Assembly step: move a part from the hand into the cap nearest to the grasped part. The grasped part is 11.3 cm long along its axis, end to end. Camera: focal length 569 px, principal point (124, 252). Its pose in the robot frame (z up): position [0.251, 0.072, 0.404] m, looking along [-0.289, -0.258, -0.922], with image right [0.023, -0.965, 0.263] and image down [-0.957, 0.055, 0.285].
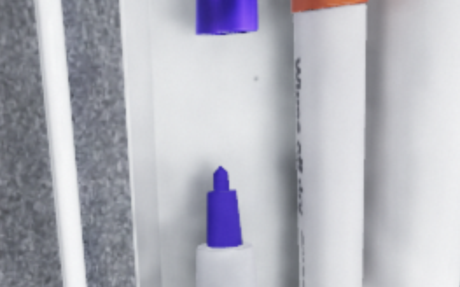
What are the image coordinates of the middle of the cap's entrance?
(226, 33)

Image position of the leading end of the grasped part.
(220, 165)

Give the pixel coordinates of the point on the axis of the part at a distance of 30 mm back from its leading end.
(226, 273)

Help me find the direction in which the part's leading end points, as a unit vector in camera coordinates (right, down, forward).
[-0.08, -0.98, -0.16]

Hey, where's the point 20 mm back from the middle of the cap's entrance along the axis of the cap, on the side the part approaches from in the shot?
(226, 116)

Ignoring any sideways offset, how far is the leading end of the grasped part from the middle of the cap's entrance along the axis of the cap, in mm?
33.2 mm

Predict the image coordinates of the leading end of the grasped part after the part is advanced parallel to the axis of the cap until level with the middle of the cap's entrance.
(219, 34)

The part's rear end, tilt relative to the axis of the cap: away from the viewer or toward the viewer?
toward

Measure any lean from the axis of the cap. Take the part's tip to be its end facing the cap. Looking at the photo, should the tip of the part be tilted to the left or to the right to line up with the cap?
To the right.

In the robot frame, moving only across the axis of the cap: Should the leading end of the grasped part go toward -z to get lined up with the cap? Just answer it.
no

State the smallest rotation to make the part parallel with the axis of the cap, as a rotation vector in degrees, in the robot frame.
[1, -9, 1]

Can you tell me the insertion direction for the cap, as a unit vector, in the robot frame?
[1.00, 0.09, 0.00]

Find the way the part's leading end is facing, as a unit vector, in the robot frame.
[0.99, 0.07, -0.15]
